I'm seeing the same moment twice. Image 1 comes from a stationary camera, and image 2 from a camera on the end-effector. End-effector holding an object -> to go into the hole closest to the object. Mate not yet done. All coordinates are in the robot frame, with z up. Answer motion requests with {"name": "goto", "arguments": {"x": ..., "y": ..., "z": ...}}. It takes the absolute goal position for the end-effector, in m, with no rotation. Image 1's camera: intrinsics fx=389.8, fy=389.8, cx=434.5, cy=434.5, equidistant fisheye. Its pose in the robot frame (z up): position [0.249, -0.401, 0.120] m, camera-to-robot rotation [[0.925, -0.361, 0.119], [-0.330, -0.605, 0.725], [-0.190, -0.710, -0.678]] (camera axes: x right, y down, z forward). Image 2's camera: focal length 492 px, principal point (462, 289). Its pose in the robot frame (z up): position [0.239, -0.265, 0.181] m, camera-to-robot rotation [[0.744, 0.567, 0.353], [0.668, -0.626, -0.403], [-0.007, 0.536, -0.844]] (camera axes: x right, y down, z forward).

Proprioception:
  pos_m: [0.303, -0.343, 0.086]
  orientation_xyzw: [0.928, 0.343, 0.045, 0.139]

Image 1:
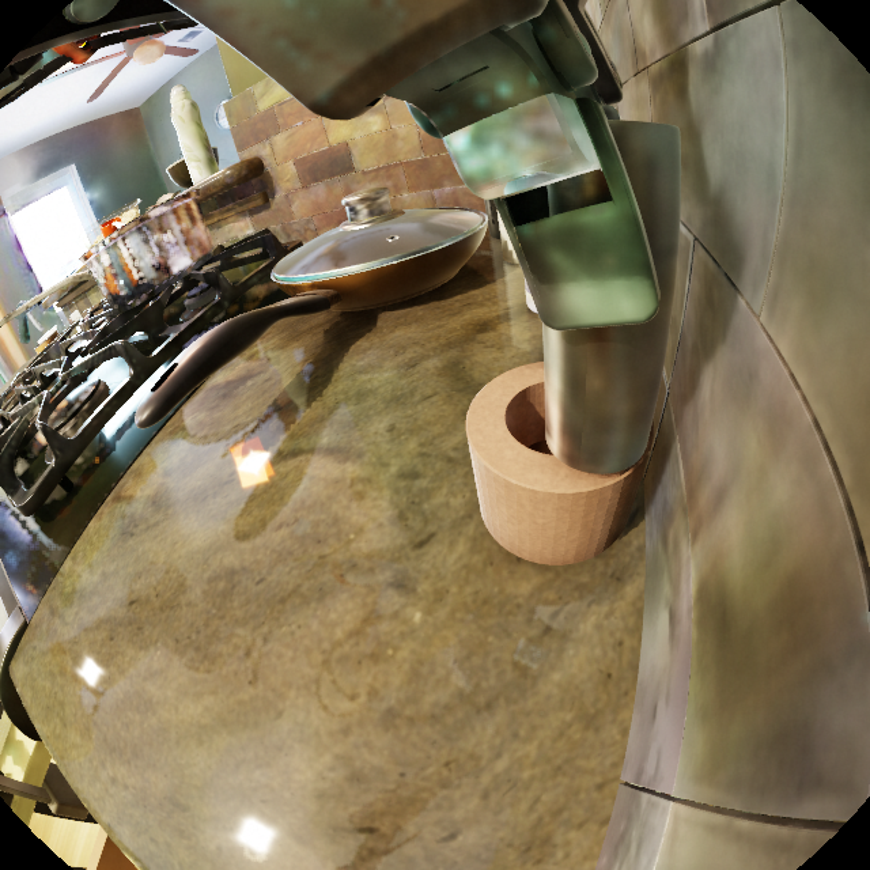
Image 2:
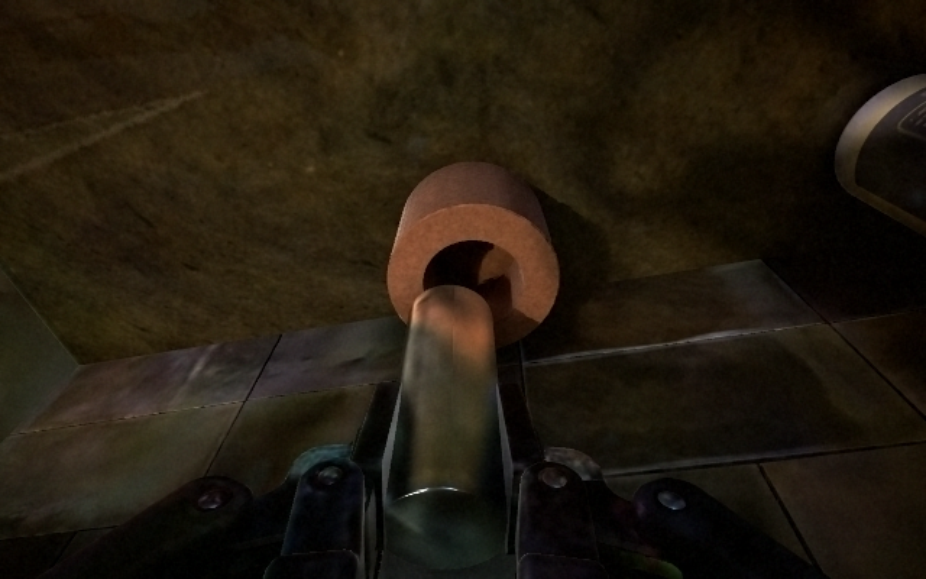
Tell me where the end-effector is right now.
[0.303, -0.343, 0.086]
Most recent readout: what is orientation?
[0.928, 0.343, 0.045, 0.139]
